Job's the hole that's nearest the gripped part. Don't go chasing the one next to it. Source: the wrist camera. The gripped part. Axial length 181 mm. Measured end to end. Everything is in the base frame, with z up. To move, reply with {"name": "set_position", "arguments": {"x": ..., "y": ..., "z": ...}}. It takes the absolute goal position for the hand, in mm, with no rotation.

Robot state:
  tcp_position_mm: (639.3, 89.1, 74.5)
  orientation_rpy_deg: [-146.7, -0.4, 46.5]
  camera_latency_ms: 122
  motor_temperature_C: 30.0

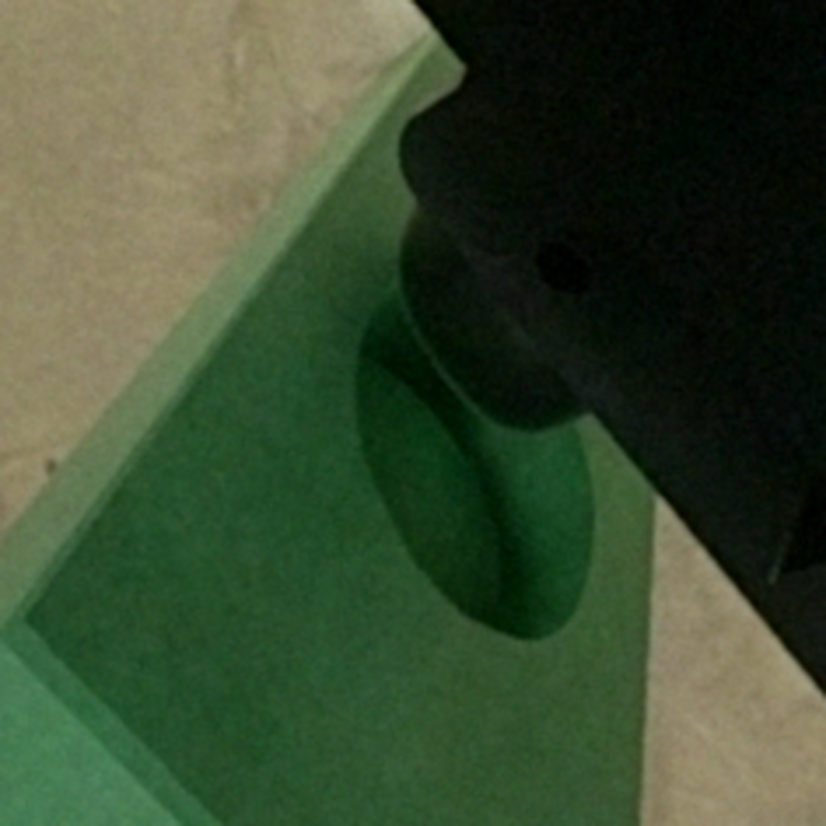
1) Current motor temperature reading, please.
30.0 C
